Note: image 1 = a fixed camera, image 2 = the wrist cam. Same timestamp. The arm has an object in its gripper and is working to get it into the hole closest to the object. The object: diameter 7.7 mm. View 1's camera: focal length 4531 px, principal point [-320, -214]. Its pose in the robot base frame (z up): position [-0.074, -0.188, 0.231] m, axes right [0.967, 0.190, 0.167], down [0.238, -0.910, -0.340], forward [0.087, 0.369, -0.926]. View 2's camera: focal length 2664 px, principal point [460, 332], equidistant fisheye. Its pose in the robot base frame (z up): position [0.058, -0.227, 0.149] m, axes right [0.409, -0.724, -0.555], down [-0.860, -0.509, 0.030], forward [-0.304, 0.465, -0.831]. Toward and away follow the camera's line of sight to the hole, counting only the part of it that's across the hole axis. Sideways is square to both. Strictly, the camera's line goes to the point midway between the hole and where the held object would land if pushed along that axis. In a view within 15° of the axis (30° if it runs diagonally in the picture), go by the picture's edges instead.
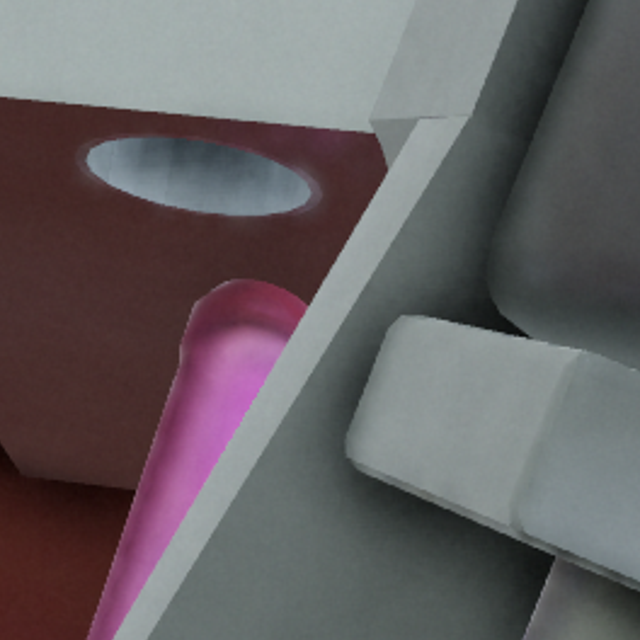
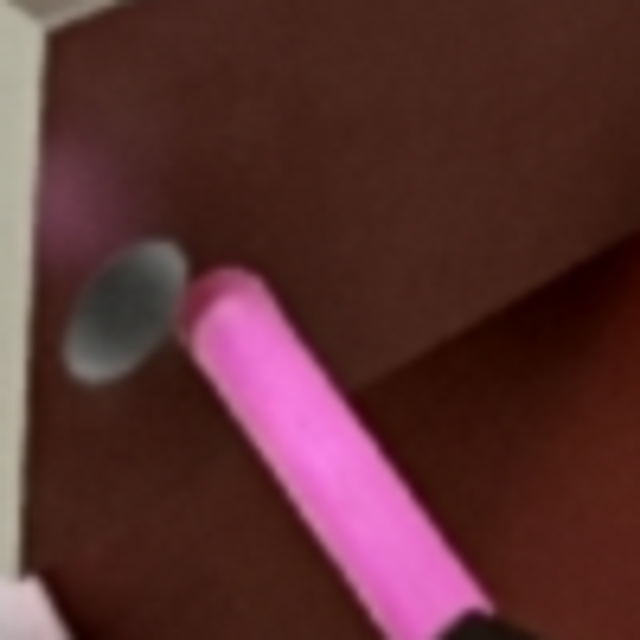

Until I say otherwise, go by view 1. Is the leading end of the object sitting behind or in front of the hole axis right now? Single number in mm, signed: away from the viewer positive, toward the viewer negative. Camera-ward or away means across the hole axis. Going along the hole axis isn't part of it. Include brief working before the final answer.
View 1: leading end at [264, 309], hole at [198, 176]
View 2: leading end at [211, 297], hole at [127, 312]
Let g be the gap along the axis, d the offset away from view 1's camera, and s the offset to the right in view 1
s ≈ 4.9 mm
In view 1 it looks 6.9 mm out along the axis: 0.95 g + 0.31 d = 6.9
In view 2 it looks -5.0 mm across the axis (down is positive): -0.62 d - 0.78 s = -5.0
Solving: g = 6.6 mm, d = 1.9 mm
=> 1.9
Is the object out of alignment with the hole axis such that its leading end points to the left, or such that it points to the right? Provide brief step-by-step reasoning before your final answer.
Leading end at [264, 309]
10 mm back along its center line: [216, 456]
If it were straight, that would be at [238, 477]
The difference has a component of 26.0 px to the left
At about 17.89 px/mm, that's 26.0 / 17.89 = 1.5 mm
Its rear end leans asin(1.5 / 10) = 9° that way, so its leading end points to the right
=> Right
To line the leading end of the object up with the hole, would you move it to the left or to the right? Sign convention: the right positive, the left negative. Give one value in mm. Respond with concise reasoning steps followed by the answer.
Leading end at [264, 309], hole at [198, 176]
Gap along the axis ≈ 6.6 mm
Pushed straight in, it lands at [280, 200]
Its miss has a component of 85.0 px to the right
Scale that way ≈ 17.44 px/mm
Offset = 85.0 / 17.44 = 4.9 mm
=> -4.9
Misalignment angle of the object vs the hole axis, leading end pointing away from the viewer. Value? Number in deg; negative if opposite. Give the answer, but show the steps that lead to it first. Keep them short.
If it were straight, the object would be seen about 74° from end-on
It's seen about 60° from end-on
Its rear end leans 74 - 60 = 14° toward the viewer, so its leading end points away from the viewer
=> 14
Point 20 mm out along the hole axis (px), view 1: [145, 512]
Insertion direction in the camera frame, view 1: [0.19, -0.91, 0.37]
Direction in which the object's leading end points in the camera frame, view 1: [0.34, -0.76, 0.55]
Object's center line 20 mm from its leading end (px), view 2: [333, 472]
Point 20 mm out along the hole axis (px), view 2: [297, 443]
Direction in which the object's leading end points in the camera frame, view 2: [-0.51, -0.66, 0.55]
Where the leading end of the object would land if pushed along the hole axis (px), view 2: [156, 256]
